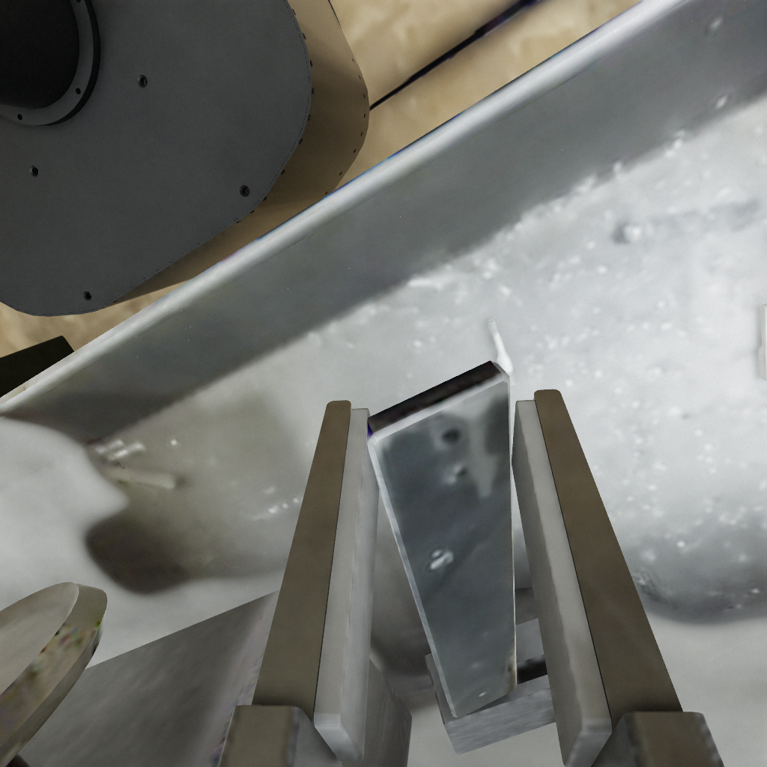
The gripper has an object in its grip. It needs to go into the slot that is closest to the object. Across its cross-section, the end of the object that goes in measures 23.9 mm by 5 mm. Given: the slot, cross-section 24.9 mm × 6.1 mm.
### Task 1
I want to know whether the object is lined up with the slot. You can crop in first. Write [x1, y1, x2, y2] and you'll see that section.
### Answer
[350, 477, 640, 767]
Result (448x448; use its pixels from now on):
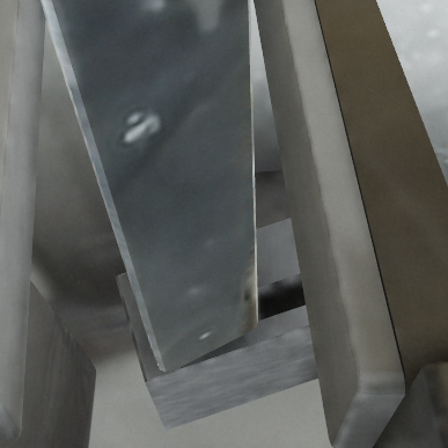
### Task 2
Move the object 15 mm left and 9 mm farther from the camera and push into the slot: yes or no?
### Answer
No. That move goes the wrong way. Swing the object's back end 5 deg closer to the camera, pivoting on its leading end. Turn it 8 deg clockwise, as seen from its back end. Move the object 15 mm right and 9 mm farther from the camera. Then push it straight in.
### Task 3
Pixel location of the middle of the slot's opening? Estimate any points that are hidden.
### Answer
(273, 298)
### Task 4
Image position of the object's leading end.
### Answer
(207, 340)
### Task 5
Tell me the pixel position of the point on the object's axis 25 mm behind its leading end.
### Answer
(198, 289)
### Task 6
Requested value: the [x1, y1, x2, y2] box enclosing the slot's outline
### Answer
[215, 269, 330, 329]
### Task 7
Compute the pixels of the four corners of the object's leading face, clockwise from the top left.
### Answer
(154, 352), (248, 304), (260, 327), (165, 377)
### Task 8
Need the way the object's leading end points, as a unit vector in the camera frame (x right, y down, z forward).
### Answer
[0.19, 0.76, 0.62]
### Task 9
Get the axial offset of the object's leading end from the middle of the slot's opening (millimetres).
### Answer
2
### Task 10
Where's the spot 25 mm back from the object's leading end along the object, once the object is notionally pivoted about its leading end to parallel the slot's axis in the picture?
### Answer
(200, 301)
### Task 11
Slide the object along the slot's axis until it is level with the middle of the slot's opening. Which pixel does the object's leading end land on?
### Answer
(208, 343)
